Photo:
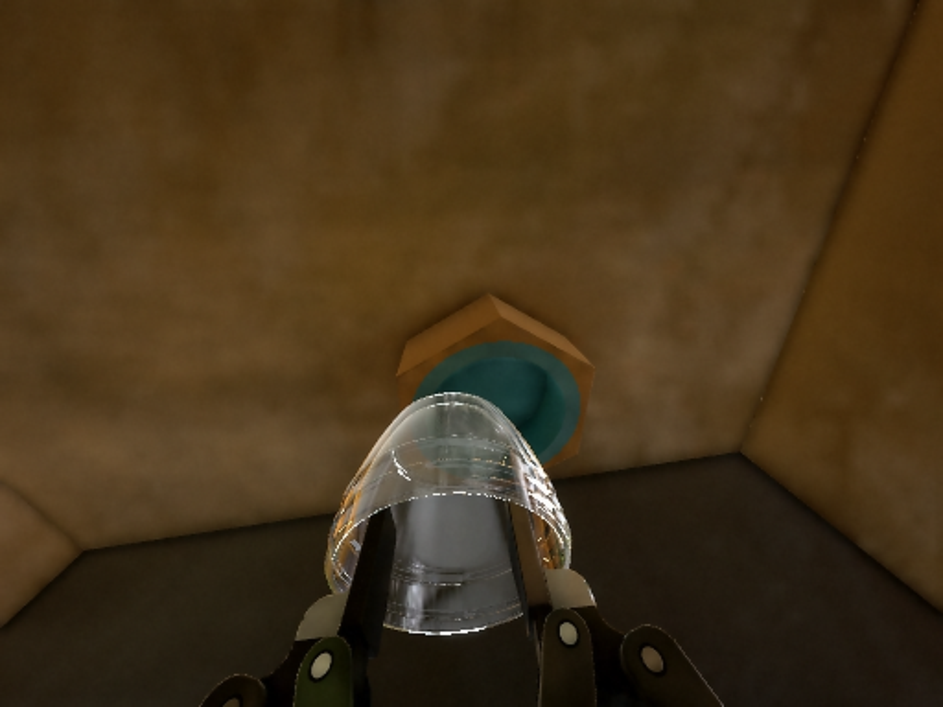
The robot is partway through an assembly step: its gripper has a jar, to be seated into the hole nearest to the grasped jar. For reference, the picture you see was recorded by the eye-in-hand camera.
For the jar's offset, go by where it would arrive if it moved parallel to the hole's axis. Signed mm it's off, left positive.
26.4 mm
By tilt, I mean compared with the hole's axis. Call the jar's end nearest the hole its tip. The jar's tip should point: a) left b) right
a
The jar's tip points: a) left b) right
b
